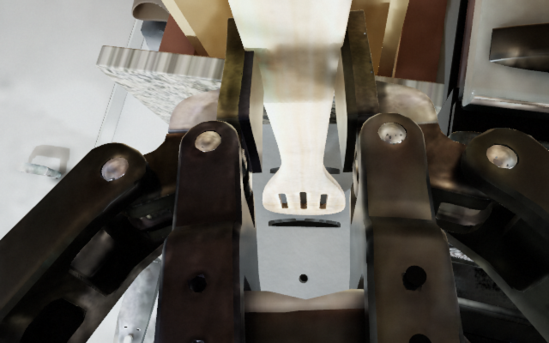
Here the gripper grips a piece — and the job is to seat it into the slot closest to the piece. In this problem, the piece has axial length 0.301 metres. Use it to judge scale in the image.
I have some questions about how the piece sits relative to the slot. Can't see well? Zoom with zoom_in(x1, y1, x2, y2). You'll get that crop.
zoom_in(250, 120, 380, 250)
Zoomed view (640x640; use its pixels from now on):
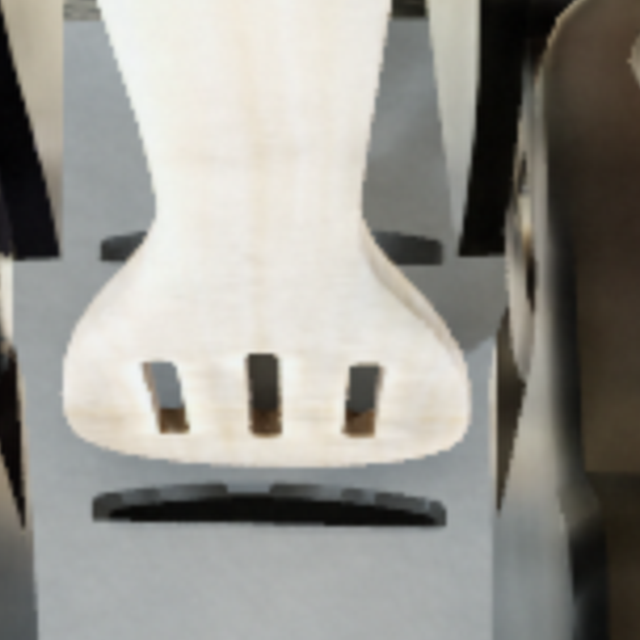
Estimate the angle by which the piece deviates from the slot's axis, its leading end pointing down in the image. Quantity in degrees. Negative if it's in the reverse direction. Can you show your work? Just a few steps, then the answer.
Leading end at (267, 455)
50 mm back along its center line: (264, 388)
If it were straight, that would be at (257, 413)
The difference has a component of 25.0 px up in the image
At about 7.25 px/mm, that's 25.0 / 7.25 = 3.4 mm
Its rear end leans asin(3.4 / 50) = 4° that way, so its leading end points down in the image
So: 4
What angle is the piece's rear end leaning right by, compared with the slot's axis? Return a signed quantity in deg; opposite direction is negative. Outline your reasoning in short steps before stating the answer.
Leading end at (267, 455)
50 mm back along its center line: (264, 388)
If it were straight, that would be at (257, 413)
The difference has a component of 7.3 px right
At about 7.32 px/mm, that's 7.3 / 7.32 = 1.0 mm
Its rear end leans asin(1.0 / 50) = 1° that way, so its leading end points left
So: 1
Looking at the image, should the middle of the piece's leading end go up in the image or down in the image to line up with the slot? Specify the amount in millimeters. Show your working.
Leading end at (267, 455), slot at (267, 503)
Gap along the axis ≈ 1.4 mm
Pushed straight in, it lands at (267, 456)
Its miss has a component of 46.4 px up in the image
Scale that way ≈ 6.17 px/mm
Offset = 46.4 / 6.17 = 7.5 mm
So: 7.5 mm down
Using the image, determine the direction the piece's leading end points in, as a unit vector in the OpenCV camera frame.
[0.08, 0.29, 0.95]
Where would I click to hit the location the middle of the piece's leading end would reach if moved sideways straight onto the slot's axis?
(267, 502)
